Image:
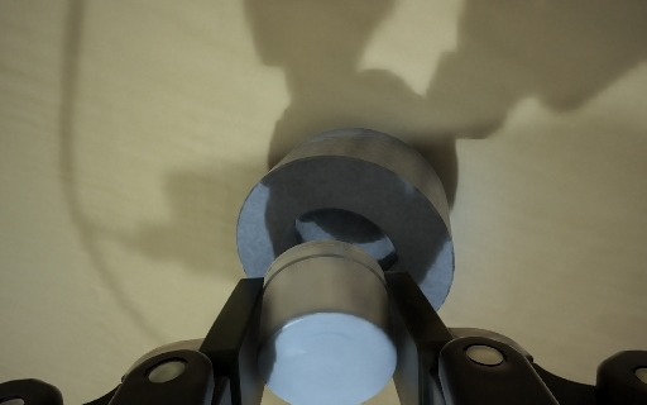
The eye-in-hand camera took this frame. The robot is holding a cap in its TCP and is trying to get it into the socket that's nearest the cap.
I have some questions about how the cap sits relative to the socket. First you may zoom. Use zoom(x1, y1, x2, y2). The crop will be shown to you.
zoom(230, 145, 490, 405)
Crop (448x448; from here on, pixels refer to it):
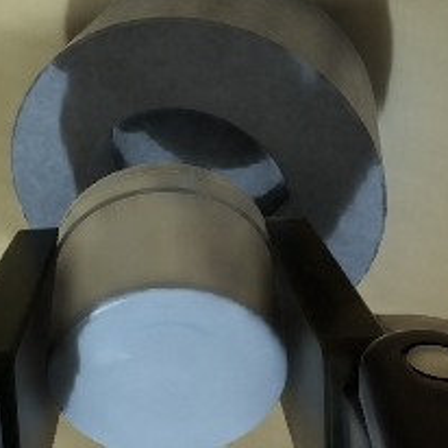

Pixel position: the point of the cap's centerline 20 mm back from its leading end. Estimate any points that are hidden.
(166, 359)

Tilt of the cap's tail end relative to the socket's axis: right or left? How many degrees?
Right, 15°

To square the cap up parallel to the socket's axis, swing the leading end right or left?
Right

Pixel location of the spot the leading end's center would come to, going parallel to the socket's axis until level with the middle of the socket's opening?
(182, 202)

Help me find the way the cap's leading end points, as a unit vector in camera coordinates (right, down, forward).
[-0.02, -0.43, 0.90]

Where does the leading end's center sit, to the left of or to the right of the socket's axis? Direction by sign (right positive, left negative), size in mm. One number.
-0.2

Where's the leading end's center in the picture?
(163, 252)

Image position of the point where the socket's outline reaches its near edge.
(216, 116)

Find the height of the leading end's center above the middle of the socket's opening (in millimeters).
13.2 mm

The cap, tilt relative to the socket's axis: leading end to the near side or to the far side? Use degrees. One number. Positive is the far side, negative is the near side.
5

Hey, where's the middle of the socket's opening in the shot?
(183, 201)

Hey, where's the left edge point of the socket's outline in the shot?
(88, 163)

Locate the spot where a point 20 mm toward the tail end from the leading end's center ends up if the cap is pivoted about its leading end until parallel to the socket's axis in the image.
(123, 356)

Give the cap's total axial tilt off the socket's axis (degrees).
16°
